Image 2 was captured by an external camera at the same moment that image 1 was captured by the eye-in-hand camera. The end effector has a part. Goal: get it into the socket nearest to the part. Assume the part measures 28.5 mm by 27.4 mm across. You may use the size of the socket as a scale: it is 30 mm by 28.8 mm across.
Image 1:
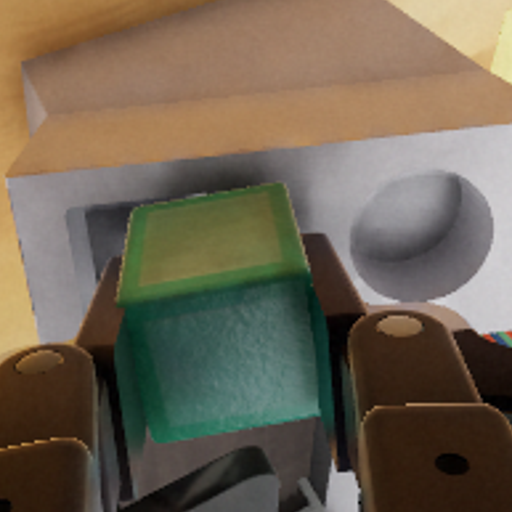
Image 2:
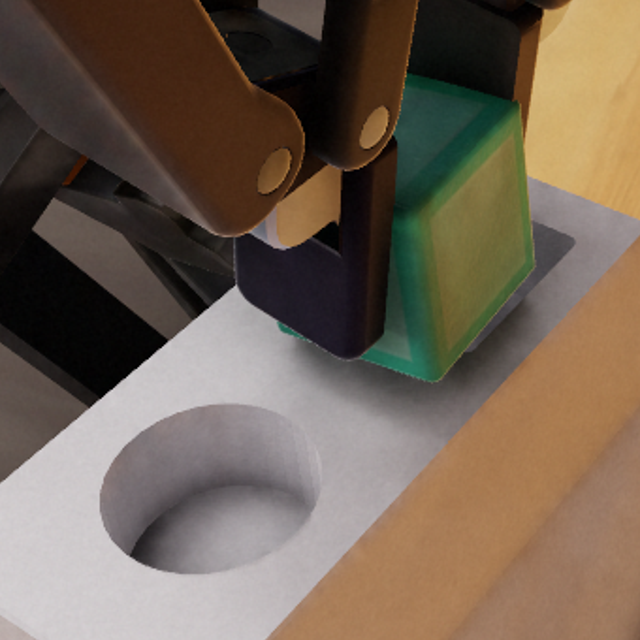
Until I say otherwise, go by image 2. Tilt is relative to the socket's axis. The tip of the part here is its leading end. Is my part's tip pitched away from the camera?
No.

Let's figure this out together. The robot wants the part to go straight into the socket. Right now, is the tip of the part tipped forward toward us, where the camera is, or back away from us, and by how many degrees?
Forward toward us, 3 degrees.

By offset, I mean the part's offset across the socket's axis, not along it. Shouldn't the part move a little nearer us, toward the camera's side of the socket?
No

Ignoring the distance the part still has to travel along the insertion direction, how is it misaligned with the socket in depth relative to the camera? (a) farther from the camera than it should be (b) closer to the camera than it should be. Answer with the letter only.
b

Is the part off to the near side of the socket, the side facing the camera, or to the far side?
near

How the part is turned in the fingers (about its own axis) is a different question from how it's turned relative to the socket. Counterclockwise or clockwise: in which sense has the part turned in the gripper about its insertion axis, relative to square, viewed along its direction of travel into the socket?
Counterclockwise

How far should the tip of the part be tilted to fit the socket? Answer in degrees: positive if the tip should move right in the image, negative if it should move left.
-3°

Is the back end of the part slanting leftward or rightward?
It slants leftward.

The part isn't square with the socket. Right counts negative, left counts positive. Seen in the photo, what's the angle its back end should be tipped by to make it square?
-3°

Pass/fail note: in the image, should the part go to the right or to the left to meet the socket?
To the right

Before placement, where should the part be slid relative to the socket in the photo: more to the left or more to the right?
It should be slid more to the right.

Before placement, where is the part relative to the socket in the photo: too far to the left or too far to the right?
It's too far to the left.

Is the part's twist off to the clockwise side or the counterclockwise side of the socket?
counterclockwise

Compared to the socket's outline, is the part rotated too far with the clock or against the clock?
against

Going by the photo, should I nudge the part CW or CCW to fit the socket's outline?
Nudge it 4° CW.
